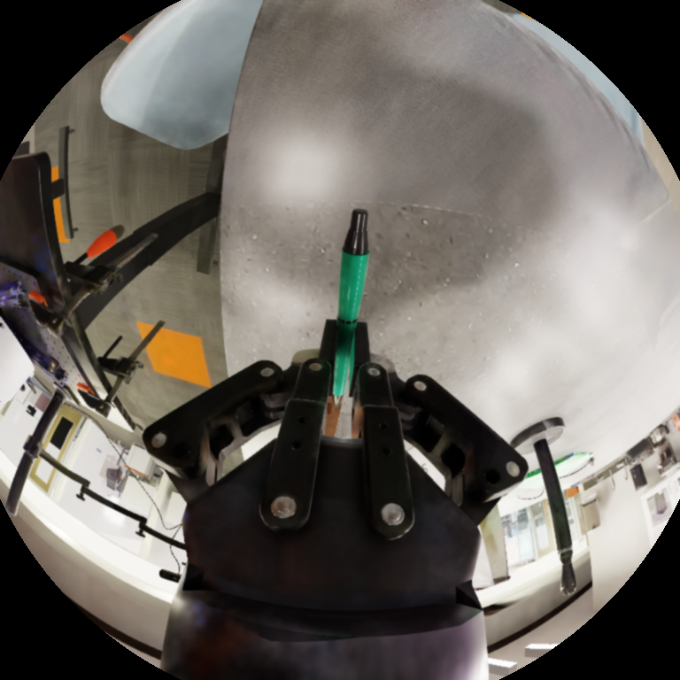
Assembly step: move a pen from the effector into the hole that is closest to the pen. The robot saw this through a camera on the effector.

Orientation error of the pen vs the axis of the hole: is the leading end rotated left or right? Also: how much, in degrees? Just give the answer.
2 degrees right
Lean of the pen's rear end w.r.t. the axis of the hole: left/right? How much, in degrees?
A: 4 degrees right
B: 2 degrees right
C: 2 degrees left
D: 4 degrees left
C
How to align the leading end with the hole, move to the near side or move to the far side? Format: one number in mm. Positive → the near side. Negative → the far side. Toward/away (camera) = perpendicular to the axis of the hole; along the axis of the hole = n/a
-2.8
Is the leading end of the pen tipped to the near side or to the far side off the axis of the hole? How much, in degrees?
2 degrees to the far side
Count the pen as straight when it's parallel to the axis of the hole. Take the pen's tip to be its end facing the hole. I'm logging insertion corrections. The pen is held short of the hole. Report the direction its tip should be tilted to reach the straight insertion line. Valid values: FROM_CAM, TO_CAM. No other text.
TO_CAM
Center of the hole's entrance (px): (327, 408)
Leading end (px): (336, 406)
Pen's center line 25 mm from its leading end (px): (338, 387)
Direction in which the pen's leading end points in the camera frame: [-0.08, 0.71, 0.70]
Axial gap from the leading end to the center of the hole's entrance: 9.6 mm
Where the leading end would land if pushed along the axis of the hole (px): (334, 412)
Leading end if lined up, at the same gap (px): (327, 401)
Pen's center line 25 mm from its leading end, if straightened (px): (339, 386)
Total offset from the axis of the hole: 7.2 mm
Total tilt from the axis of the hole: 3 degrees
